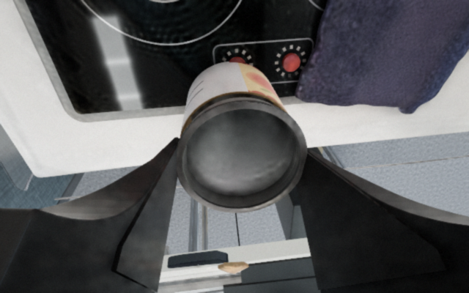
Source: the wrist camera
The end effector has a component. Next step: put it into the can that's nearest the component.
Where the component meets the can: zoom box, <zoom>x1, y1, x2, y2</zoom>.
<zoom>150, 0, 380, 230</zoom>
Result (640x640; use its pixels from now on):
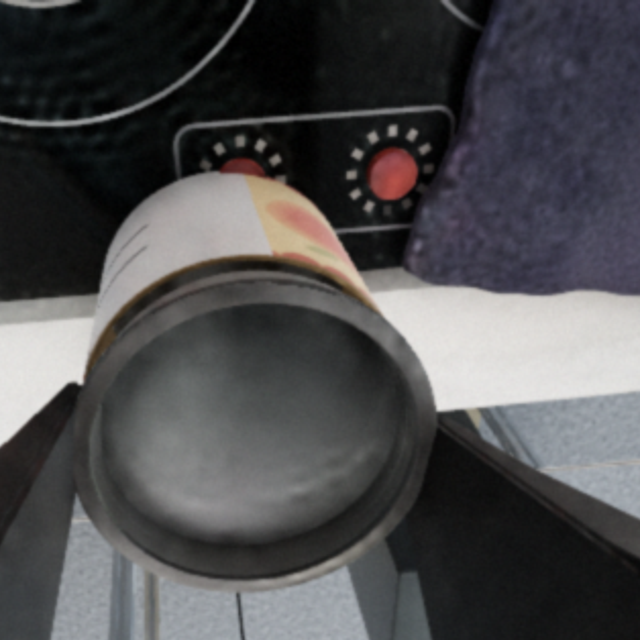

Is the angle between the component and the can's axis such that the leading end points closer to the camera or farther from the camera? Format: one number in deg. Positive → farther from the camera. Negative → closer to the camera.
5
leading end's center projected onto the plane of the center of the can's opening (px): [245, 400]
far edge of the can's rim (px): [266, 514]
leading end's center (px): [249, 421]
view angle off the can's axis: 35°
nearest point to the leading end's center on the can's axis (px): [248, 424]
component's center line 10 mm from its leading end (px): [255, 449]
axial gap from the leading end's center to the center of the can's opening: 7.1 mm
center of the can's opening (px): [244, 403]

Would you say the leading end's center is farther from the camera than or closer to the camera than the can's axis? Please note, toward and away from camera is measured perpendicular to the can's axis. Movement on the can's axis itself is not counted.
closer

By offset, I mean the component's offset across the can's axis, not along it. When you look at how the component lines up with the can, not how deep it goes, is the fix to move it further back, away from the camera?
Yes
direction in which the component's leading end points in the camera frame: [-0.09, -0.50, 0.86]
